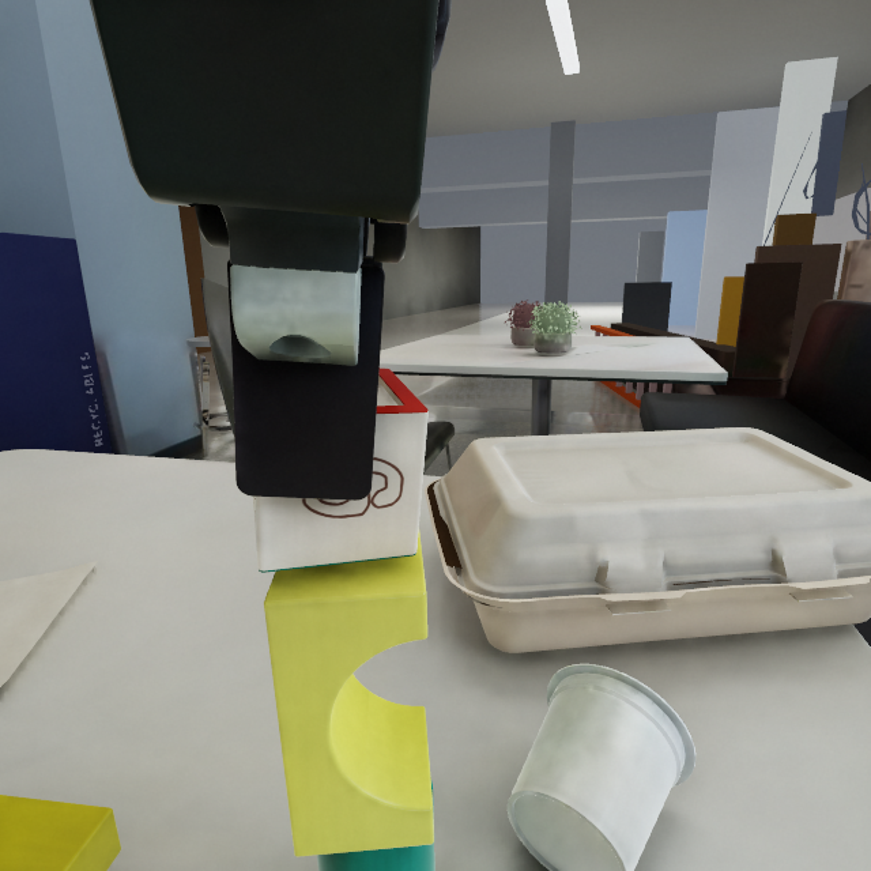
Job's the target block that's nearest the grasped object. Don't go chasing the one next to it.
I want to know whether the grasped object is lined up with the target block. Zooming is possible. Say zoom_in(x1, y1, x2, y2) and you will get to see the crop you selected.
zoom_in(180, 380, 490, 690)
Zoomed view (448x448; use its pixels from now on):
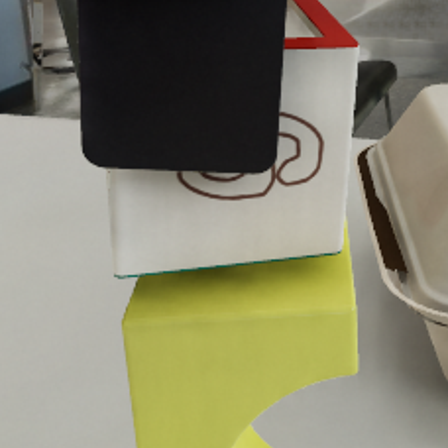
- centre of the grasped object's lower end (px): x=216, y=209
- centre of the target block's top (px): x=246, y=256
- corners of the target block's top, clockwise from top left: x=158, y=216, x=346, y=207, x=357, y=306, x=117, y=319
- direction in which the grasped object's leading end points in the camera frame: [-0.08, 0.93, 0.35]
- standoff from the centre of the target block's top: 5.1 mm
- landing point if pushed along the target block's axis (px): x=218, y=240
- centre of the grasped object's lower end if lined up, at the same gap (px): x=244, y=223
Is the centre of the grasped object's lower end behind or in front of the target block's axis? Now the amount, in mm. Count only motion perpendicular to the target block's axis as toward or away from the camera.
behind, 5.7 mm
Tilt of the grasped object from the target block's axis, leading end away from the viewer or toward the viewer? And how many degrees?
away, 6°
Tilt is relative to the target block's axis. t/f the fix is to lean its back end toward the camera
false
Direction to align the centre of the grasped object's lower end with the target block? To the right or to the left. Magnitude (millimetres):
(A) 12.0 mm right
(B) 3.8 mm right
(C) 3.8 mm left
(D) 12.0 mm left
B
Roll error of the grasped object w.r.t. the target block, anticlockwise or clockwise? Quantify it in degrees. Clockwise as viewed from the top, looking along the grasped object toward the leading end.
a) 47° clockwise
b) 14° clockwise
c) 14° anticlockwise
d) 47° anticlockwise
c
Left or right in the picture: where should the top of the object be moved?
Left
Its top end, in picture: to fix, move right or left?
left
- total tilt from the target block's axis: 8°
